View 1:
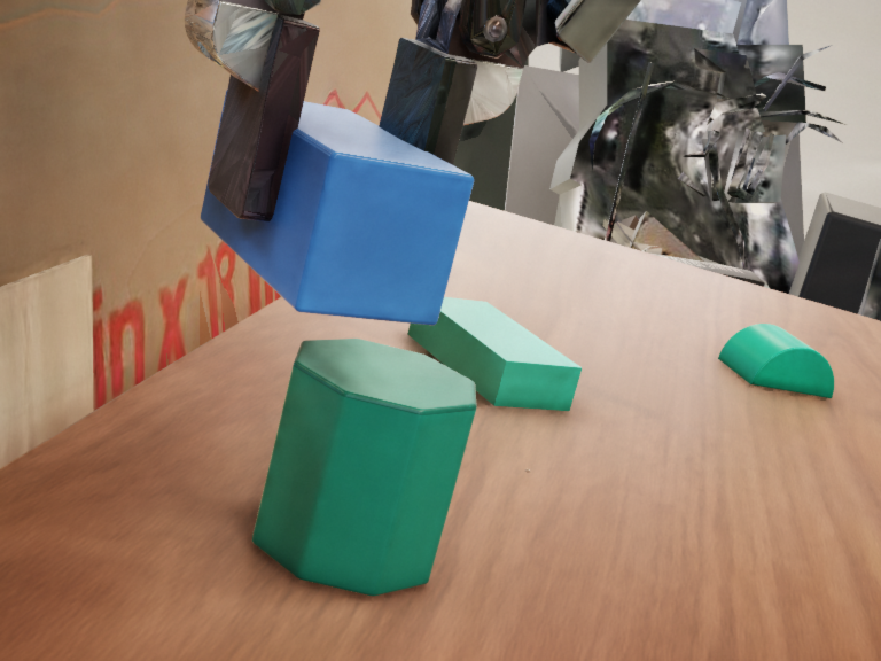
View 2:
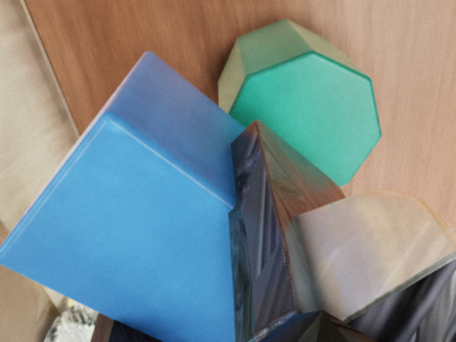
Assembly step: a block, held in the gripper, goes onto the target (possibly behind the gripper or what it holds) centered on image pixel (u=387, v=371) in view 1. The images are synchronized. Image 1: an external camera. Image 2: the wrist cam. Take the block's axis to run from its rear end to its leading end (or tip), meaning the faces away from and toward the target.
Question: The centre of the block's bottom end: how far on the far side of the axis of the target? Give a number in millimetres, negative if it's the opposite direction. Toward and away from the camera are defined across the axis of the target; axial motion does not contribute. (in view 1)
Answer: 2.4

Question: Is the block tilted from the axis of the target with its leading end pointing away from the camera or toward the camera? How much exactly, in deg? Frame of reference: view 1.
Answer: 0 degrees

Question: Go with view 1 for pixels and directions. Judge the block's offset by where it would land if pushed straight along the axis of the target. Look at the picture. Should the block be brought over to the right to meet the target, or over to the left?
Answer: right

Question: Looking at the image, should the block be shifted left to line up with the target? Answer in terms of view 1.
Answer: No
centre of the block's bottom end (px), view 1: x=310, y=270
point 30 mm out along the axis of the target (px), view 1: x=424, y=230
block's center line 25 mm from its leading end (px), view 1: x=337, y=148
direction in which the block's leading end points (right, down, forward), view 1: [-0.24, 0.94, 0.26]
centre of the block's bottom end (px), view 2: x=223, y=193
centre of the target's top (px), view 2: x=302, y=136
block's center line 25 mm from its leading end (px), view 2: x=225, y=283
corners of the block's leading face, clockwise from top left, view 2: x=148, y=46, x=364, y=223, x=273, y=290, x=63, y=158
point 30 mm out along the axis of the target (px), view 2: x=335, y=213
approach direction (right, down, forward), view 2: [-0.03, -0.52, 0.85]
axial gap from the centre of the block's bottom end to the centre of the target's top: 16.0 mm
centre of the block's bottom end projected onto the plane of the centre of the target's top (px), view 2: x=222, y=156
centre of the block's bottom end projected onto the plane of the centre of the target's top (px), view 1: x=292, y=344

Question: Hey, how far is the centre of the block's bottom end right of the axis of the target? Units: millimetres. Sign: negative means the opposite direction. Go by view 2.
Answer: -20.2

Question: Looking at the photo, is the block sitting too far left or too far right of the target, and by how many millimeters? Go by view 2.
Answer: Too far left, 20.2 mm
